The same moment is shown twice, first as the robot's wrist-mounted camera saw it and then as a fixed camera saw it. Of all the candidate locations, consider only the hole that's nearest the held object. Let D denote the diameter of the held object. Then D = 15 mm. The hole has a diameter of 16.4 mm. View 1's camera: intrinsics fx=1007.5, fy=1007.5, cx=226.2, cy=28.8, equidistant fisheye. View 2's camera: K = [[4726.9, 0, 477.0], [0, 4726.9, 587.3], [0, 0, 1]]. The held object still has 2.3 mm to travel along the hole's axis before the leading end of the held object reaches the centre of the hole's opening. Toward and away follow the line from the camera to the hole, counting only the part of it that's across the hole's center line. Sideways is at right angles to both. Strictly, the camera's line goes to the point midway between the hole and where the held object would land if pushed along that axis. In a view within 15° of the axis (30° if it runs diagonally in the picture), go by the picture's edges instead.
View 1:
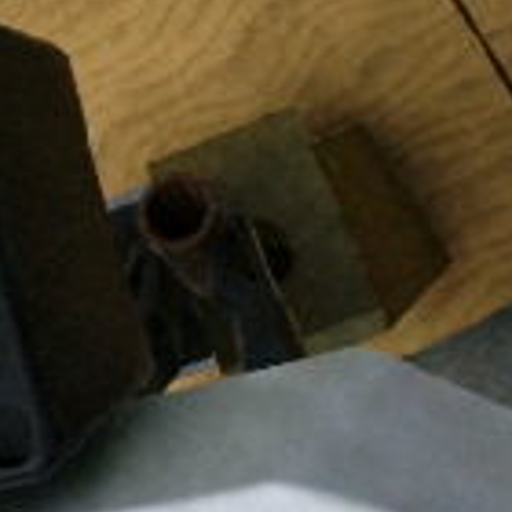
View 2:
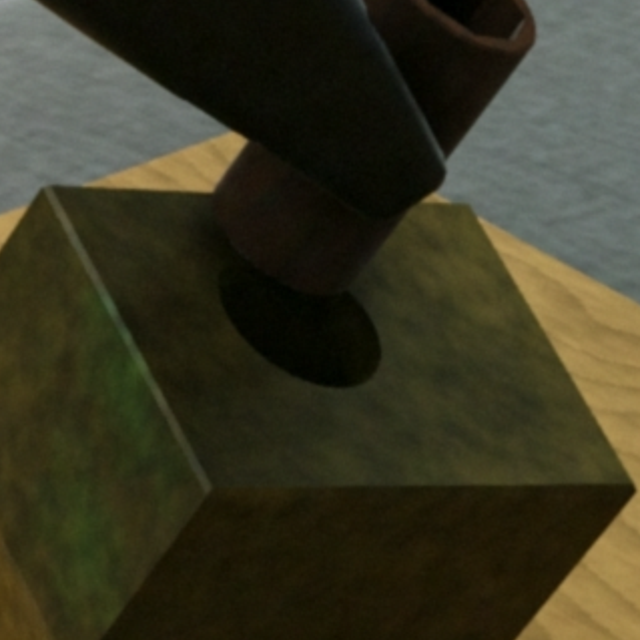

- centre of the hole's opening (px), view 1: (255, 255)
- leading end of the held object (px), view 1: (216, 263)
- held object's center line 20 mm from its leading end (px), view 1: (190, 229)
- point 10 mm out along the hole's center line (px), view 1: (246, 241)
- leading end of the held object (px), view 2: (283, 235)
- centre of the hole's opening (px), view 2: (300, 317)
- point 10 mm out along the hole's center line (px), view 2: (356, 240)
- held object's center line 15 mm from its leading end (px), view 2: (372, 115)
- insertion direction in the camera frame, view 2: [-0.51, 0.63, 0.58]
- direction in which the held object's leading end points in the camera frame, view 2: [-0.54, 0.66, 0.53]
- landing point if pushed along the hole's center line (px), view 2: (271, 253)
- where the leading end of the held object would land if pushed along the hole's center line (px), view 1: (219, 266)

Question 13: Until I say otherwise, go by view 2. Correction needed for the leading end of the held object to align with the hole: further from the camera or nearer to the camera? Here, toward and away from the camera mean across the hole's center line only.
nearer

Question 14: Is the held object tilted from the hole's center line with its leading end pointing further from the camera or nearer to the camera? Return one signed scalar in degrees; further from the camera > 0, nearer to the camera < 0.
-4

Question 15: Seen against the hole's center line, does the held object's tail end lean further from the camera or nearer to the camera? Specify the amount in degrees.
4 deg further

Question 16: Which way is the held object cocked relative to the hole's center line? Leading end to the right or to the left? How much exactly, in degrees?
1 deg left

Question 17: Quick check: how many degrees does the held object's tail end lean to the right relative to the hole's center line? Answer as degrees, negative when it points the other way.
+1
